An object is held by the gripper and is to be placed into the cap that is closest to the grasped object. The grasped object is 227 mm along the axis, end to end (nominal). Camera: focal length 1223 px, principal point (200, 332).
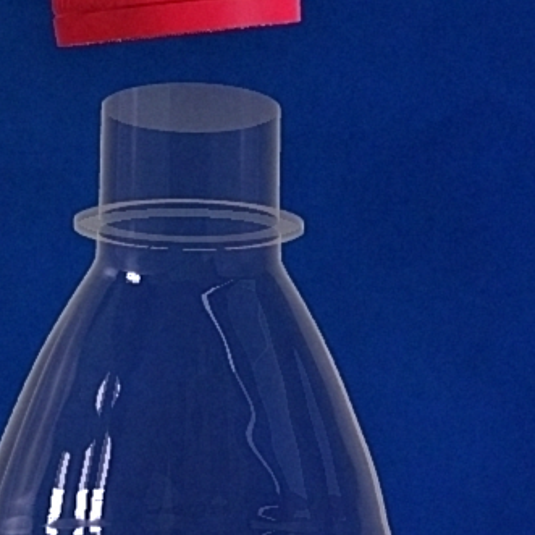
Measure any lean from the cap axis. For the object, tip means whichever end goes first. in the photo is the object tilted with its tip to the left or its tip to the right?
right
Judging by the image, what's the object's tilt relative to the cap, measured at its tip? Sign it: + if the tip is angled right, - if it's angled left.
7°
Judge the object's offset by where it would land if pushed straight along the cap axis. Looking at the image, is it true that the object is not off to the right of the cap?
No
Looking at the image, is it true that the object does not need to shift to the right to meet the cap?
Yes
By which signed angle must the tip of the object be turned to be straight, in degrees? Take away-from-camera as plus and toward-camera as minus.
-19°
